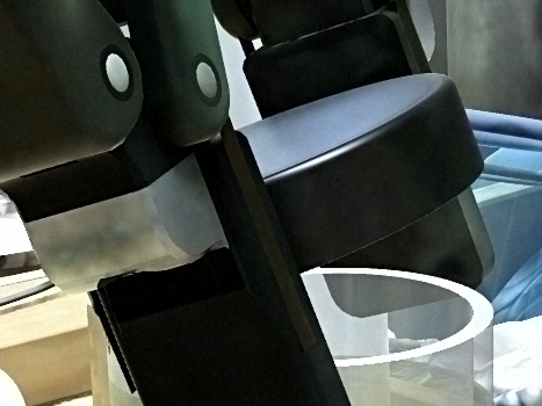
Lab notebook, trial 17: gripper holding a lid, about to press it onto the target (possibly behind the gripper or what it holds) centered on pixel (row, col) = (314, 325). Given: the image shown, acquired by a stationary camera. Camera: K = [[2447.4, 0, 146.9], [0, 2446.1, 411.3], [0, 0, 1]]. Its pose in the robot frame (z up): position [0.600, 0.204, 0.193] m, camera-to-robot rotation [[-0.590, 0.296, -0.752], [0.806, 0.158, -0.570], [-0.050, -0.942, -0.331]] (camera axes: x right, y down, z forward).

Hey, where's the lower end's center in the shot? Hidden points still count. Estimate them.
(288,237)

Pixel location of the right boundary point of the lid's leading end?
(485,163)

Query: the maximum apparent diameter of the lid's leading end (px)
416 px

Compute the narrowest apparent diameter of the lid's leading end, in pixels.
73 px

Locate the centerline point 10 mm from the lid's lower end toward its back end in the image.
(258,160)

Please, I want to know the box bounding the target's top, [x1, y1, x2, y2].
[159, 267, 492, 366]

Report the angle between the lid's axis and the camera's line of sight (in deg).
80 degrees

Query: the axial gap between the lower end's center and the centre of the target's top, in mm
9.3 mm

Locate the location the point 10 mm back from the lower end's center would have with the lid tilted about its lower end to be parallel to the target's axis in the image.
(285,156)

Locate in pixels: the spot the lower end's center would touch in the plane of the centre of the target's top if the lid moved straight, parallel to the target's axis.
(290,311)

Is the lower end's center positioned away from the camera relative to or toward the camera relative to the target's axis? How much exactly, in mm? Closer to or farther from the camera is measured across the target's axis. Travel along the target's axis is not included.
away, 1.7 mm

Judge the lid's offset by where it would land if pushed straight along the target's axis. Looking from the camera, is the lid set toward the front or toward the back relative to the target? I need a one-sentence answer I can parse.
It is set toward the back.

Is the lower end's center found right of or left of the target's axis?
left

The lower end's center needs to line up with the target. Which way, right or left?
right

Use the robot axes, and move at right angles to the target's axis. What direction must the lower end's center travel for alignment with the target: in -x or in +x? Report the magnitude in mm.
-x, 0.9 mm

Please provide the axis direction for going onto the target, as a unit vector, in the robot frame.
[0.00, 0.00, -1.00]

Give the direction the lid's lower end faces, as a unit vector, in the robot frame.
[-0.11, 0.31, -0.94]

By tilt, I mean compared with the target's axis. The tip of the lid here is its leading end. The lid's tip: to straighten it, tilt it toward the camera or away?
Away, by 5°.

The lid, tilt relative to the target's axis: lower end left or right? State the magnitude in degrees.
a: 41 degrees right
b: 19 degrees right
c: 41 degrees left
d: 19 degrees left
b

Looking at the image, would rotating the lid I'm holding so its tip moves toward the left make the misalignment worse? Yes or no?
No

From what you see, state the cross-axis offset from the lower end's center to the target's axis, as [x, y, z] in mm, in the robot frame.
[-0.9, 4.5, 0.0]
